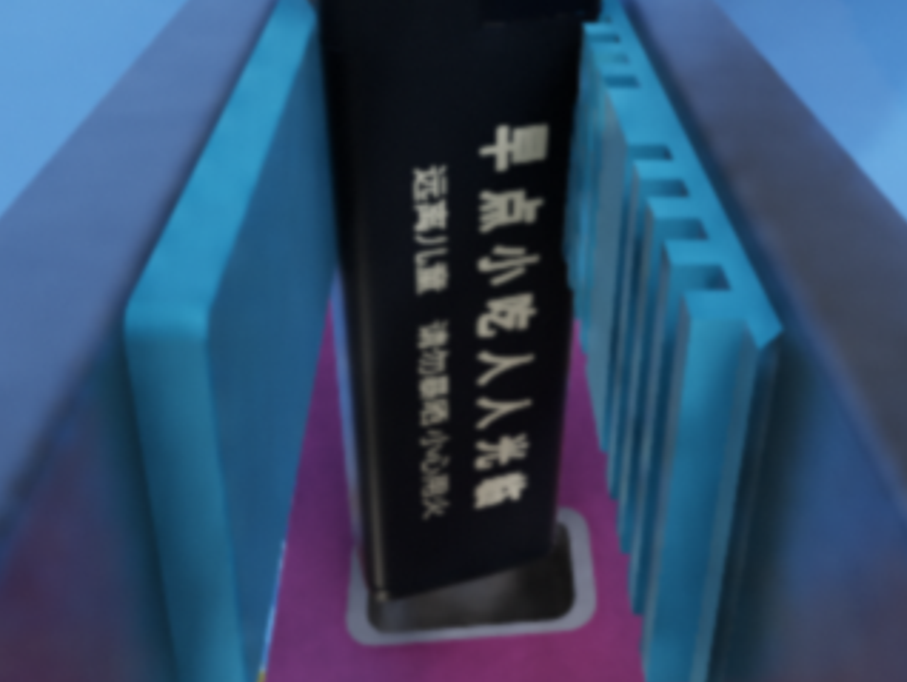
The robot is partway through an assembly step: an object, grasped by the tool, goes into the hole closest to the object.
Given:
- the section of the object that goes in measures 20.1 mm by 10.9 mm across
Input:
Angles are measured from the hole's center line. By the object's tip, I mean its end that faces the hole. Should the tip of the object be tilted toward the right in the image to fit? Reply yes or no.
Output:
yes
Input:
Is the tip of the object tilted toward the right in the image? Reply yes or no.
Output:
no
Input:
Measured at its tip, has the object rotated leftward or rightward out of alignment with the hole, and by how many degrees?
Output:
Leftward, 8°
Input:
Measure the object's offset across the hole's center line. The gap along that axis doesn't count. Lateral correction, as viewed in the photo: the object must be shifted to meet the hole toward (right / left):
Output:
Right
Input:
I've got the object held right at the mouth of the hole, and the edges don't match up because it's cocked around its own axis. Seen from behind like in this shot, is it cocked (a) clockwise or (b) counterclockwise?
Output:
b
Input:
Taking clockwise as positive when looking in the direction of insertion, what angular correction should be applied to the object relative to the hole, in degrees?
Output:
16°
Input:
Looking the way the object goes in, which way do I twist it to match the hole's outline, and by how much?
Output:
Clockwise, 16°
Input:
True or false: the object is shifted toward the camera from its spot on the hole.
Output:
False
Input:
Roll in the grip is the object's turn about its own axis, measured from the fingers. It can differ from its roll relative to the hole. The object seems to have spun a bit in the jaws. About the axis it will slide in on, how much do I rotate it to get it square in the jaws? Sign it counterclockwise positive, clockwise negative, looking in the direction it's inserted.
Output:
-16°
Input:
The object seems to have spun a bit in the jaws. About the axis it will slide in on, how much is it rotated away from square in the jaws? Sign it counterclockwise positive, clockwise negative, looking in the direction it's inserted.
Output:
16°
